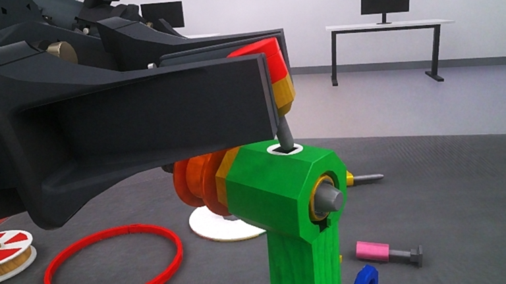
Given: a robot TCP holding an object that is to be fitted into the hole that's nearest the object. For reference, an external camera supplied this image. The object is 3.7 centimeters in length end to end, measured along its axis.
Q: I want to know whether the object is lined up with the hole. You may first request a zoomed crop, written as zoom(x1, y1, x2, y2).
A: zoom(230, 90, 330, 190)
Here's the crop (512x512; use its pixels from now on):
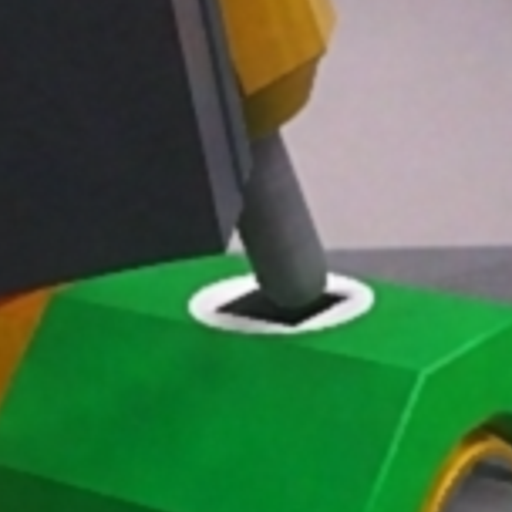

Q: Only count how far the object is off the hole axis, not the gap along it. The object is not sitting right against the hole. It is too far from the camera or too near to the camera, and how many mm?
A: Too near to the camera, by 4 mm.

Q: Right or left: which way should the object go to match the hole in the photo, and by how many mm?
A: Left, 1 mm

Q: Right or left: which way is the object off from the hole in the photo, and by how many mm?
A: Right, 1 mm

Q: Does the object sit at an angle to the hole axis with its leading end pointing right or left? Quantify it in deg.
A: Right, 17 deg
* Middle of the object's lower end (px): x=302, y=298
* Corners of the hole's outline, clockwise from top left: x=214, y=307, x=271, y=280, x=347, y=295, x=291, y=323
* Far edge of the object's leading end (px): x=301, y=285
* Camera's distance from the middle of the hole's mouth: 14.6 cm
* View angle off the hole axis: 71 deg
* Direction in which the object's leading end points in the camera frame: [0.36, 0.88, 0.32]
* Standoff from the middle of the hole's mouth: 0.2 cm
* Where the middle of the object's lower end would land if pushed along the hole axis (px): x=303, y=320
